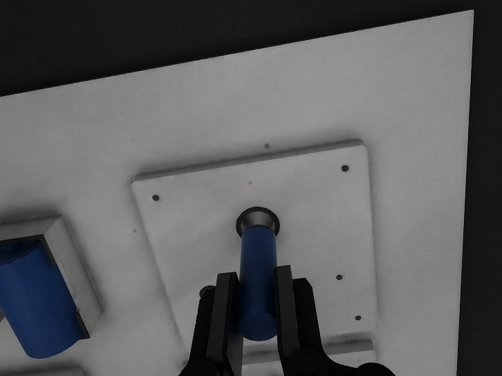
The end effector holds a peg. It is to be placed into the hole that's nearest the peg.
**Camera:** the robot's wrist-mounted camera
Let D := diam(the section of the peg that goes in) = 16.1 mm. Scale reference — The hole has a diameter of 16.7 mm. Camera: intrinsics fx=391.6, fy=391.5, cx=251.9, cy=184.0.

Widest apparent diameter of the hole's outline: 34 px
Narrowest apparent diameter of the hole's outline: 29 px
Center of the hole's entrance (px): (257,226)
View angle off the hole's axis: 30 deg
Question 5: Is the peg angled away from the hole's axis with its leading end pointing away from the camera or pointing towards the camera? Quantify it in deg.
Towards, 9 deg
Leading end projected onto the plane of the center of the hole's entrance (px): (258,225)
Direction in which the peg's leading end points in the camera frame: [0.02, -0.54, 0.84]
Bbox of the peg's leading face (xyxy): [241, 223, 275, 250]
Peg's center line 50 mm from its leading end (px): (257,327)
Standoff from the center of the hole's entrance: 11 mm
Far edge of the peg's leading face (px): (258,250)
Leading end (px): (258,237)
